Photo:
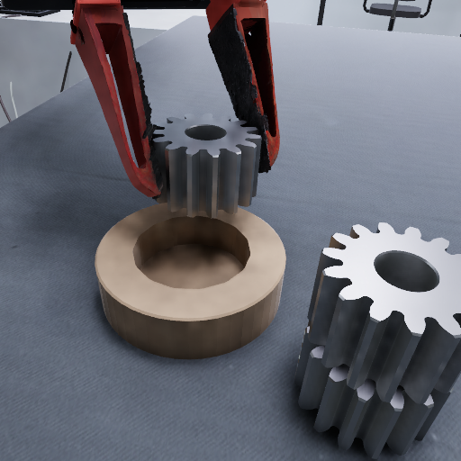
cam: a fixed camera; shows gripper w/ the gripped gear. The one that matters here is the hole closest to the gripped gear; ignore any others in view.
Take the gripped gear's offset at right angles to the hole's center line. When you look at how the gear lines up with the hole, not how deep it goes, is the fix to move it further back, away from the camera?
No
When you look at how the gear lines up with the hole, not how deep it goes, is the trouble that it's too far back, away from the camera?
Yes
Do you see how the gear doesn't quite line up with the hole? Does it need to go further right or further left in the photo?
It needs to go further left.
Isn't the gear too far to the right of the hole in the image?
Yes
